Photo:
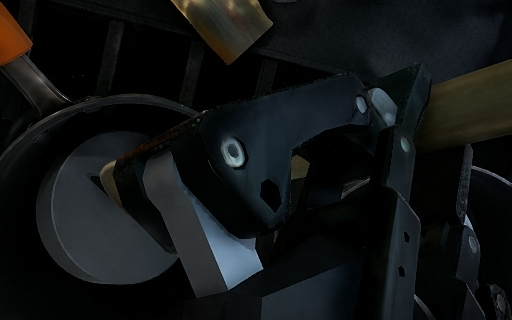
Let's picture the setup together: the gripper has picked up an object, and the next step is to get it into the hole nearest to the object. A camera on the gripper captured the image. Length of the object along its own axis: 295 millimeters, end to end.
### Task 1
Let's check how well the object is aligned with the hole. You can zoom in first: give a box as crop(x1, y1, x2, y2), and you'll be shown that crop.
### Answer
crop(60, 150, 190, 280)
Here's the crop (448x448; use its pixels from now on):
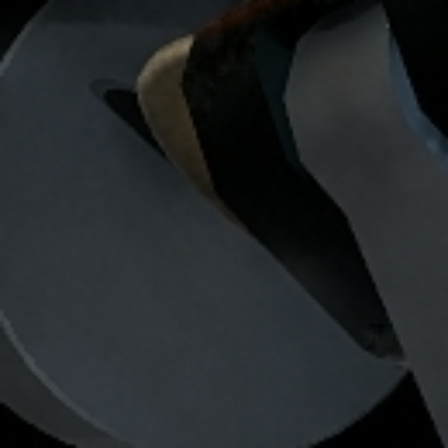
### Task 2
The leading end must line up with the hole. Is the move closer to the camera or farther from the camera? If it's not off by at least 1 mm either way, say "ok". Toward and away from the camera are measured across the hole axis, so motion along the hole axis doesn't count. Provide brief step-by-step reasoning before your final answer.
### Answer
Leading end at [218, 195], hole at [240, 192]
Gap along the axis ≈ 0.6 mm
Pushed straight in, it lands at [216, 195]
Its miss has a component of 24.6 px closer to the camera
Scale that way ≈ 5.31 px/mm
Offset = 24.6 / 5.31 = 4.6 mm
Answer: Farther
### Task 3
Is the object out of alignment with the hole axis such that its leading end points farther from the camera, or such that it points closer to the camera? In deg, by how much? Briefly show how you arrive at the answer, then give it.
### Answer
If it were straight, the object would be seen about 25° from end-on
It's seen about 30° from end-on
Its back end leans 30 - 25 = 5° farther from the camera, so its leading end points closer to the camera
Answer: 5 deg closer
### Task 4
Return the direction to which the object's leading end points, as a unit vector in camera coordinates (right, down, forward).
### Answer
[-0.67, 0.20, 0.71]
